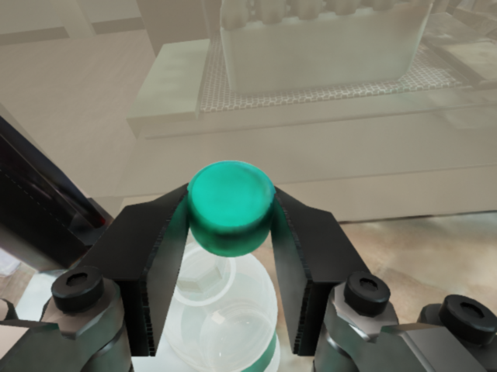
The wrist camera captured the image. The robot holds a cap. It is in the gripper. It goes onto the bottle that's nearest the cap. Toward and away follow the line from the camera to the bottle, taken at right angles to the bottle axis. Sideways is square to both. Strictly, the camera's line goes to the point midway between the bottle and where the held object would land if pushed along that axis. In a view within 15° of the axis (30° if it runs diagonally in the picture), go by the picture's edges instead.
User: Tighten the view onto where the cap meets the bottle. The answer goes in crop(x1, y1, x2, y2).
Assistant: crop(120, 90, 360, 330)
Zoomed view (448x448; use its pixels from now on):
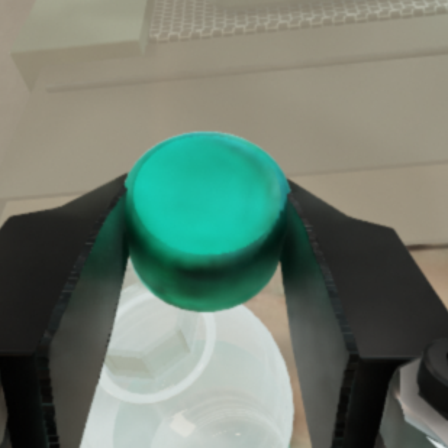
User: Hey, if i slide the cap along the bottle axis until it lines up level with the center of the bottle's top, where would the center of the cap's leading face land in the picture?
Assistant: [216, 281]
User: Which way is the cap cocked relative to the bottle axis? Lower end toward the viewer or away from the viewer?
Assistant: Away
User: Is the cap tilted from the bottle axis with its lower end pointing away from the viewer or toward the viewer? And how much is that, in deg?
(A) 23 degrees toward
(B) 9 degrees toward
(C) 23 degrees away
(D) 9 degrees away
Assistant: D
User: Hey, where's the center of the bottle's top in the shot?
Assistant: [134, 304]
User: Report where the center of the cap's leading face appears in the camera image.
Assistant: [206, 240]
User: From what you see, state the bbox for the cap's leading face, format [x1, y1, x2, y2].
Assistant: [128, 180, 280, 312]
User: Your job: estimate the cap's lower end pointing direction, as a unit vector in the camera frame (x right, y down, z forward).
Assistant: [-0.07, 0.60, 0.79]
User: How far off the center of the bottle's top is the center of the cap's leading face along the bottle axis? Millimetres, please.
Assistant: 16 mm
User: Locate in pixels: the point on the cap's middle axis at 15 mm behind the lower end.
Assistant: [207, 198]
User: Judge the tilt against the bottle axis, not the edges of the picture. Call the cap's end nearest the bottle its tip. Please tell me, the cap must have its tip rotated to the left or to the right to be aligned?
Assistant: To the right.
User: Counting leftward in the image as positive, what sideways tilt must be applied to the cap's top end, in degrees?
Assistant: 7°
